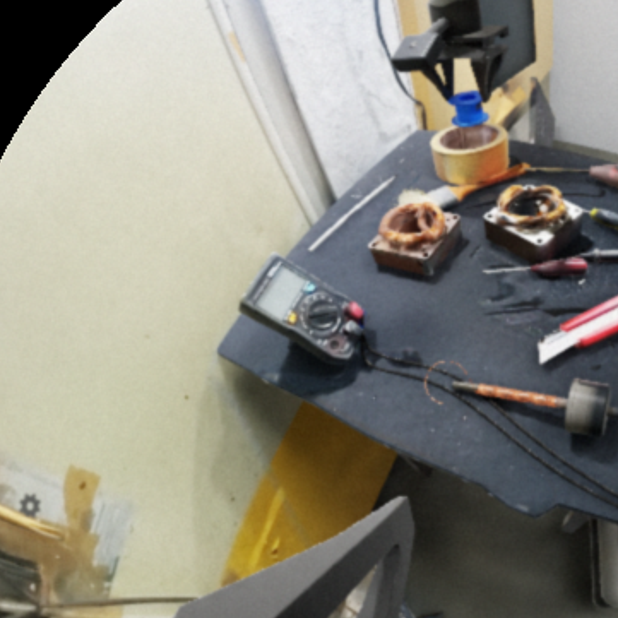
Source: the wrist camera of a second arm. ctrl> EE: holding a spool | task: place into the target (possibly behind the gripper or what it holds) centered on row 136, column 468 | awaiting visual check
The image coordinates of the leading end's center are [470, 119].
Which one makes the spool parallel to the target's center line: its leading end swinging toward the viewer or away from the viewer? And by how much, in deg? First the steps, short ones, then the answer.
If it were straight, the spool would be seen about 66° from end-on
It's seen about 65° from end-on
Its upper end leans 66 - 65 = 1° toward the viewer, so its leading end points away from the viewer
Final answer: Toward, 1 degree

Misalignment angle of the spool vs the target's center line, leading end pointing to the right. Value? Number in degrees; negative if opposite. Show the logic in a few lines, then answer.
Leading end at [470, 119]
30 mm back along its center line: [467, 100]
If it were straight, that would be at [467, 100]
The difference has a component of 0.4 px to the left
At about 0.79 px/mm, that's 0.4 / 0.79 = 0.5 mm
Its upper end leans asin(0.5 / 30) = 1° that way, so its leading end points to the right
Final answer: 1

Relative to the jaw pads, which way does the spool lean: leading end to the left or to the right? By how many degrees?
0 degrees

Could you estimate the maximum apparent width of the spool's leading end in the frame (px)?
38 px

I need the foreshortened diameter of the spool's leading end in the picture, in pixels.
14 px

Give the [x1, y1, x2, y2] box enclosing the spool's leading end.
[451, 111, 489, 127]

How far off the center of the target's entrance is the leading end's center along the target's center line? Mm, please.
Unclear at this size: roughly 0 to 56 mm. A closer look would settle it.

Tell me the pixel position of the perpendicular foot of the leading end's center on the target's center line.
[466, 119]

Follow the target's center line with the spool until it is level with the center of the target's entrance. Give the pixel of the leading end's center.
[472, 135]
